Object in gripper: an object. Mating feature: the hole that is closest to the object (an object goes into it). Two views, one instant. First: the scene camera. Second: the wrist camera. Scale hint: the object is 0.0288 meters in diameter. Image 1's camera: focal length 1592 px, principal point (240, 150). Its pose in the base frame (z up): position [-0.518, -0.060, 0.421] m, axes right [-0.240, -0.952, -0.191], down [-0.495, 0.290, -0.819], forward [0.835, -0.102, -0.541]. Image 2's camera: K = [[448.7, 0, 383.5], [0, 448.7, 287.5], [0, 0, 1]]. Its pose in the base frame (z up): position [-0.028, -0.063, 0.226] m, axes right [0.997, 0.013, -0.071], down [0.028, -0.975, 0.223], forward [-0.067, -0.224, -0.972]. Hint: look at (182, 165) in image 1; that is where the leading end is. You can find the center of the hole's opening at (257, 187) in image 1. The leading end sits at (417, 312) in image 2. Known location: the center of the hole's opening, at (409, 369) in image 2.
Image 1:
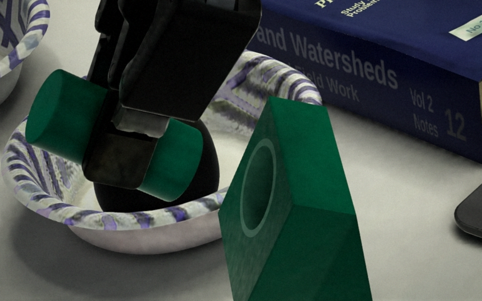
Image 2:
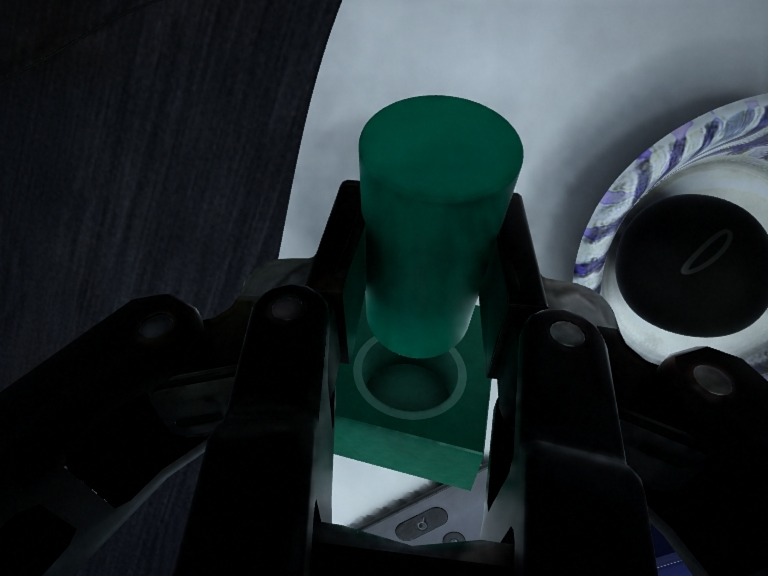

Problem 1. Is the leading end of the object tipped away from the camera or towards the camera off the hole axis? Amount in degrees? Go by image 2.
Away, 14 deg
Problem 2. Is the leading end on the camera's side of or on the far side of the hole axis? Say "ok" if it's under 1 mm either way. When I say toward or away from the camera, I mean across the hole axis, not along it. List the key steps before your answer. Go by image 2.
Image 2: leading end at (417, 312), hole at (409, 369)
Image 1: leading end at (182, 165), hole at (257, 187)
Let g be the gap along the axis, d the offset away from image 2's camera, and s the offset to the right in image 2
s ≈ 0.4 mm
In image 2 it looks 16.0 mm out along the axis: 0.61 g + 0.79 d = 16.0
In image 1 it looks 28.5 mm out along the axis: 0.95 g + 0.17 d + 0.27 s = 28.5
Solving: g = 30.5 mm, d = -3.3 mm
Answer: Camera's side
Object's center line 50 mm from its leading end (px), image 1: (62, 114)
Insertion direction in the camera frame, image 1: [0.94, 0.17, 0.31]
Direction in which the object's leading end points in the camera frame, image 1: [0.84, 0.37, 0.40]
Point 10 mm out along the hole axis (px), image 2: (412, 349)
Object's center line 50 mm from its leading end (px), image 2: (436, 175)
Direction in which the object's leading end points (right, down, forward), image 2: [-0.01, 0.56, 0.83]
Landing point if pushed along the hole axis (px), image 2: (410, 377)
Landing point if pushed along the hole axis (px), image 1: (260, 179)
